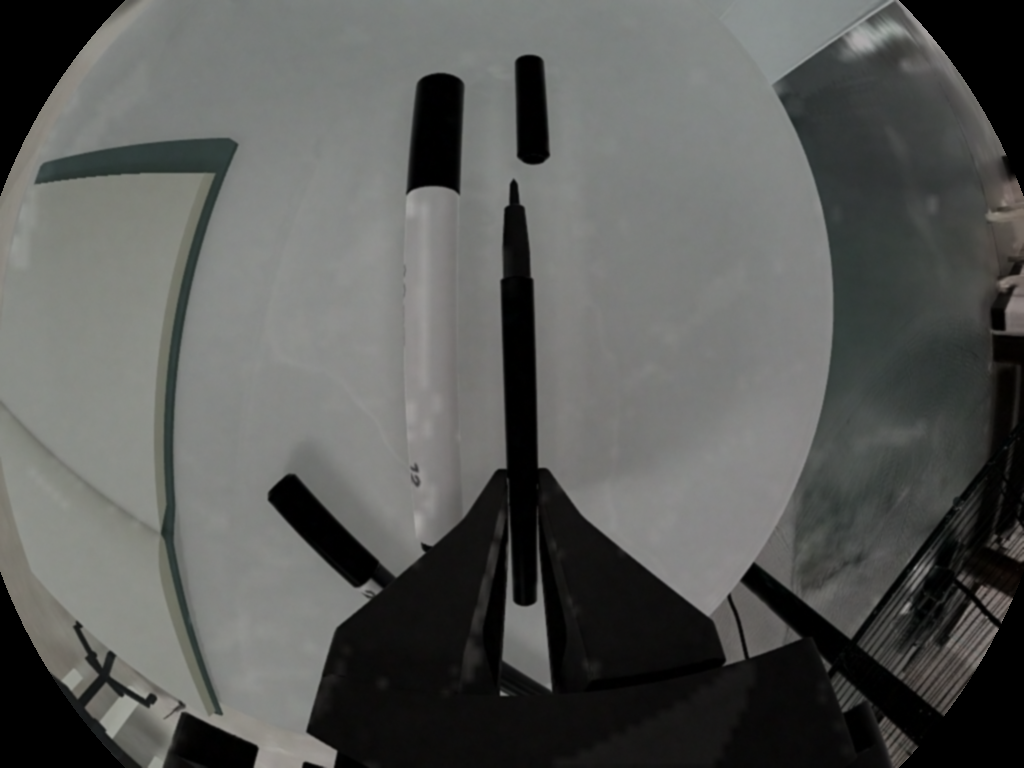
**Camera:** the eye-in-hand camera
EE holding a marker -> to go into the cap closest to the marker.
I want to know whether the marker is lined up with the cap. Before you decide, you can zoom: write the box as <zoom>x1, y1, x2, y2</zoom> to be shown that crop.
<zoom>430, 100, 600, 270</zoom>
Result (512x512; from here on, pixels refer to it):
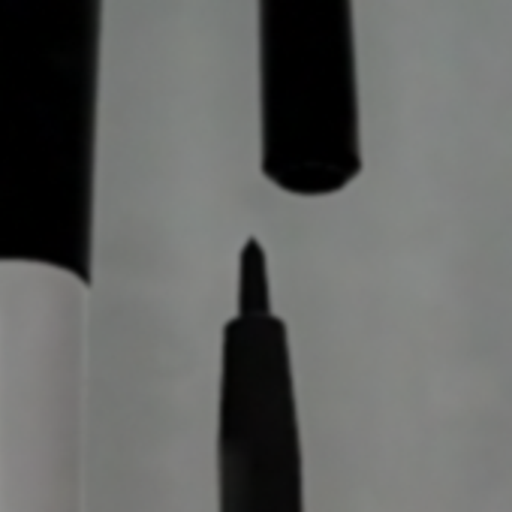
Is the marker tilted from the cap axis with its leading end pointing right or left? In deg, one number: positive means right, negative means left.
-0.9
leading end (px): [251, 235]
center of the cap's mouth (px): [312, 179]
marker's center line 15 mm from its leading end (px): [256, 373]
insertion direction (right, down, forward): [-0.01, -0.99, -0.11]
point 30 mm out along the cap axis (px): [320, 453]
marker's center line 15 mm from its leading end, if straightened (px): [254, 373]
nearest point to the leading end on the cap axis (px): [314, 237]
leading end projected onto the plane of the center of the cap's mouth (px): [250, 177]
